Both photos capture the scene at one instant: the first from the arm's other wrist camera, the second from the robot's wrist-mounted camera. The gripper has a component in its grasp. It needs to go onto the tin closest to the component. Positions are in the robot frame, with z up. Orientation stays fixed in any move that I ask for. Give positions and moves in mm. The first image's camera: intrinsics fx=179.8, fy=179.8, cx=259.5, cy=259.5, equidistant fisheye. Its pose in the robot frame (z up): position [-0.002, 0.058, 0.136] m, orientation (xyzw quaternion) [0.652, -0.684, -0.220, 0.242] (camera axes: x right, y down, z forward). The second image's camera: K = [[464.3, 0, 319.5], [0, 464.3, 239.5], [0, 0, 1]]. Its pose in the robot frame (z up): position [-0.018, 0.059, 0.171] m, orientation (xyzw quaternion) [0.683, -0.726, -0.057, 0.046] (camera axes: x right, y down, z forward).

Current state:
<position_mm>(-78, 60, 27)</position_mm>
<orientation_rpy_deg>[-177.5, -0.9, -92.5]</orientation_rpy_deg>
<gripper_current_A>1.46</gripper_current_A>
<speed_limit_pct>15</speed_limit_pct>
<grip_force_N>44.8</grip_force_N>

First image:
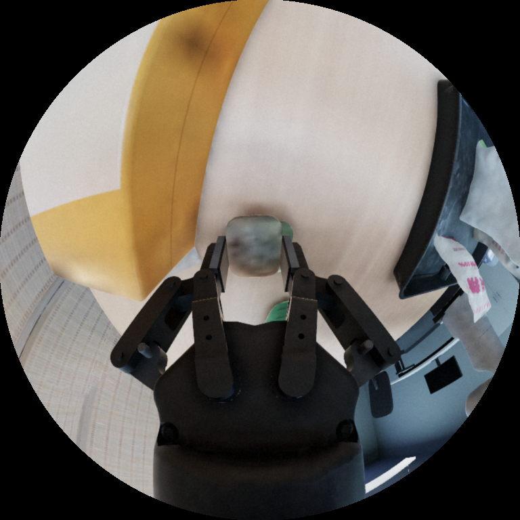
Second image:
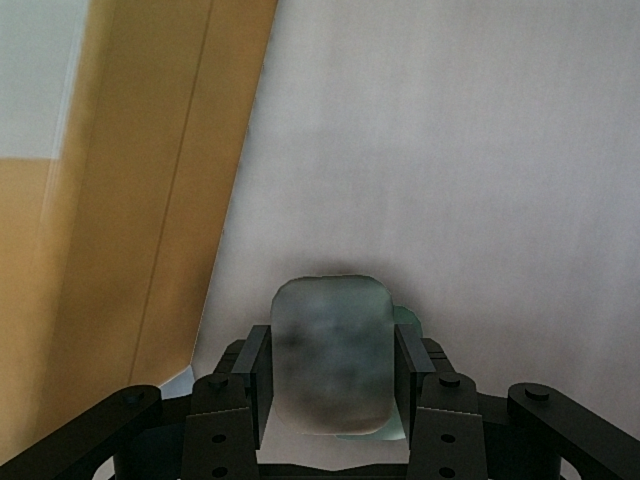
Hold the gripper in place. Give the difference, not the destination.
(0, 0, 0)

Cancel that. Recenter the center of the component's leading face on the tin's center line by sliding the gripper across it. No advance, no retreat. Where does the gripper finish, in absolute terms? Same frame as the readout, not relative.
(-96, 46, 27)
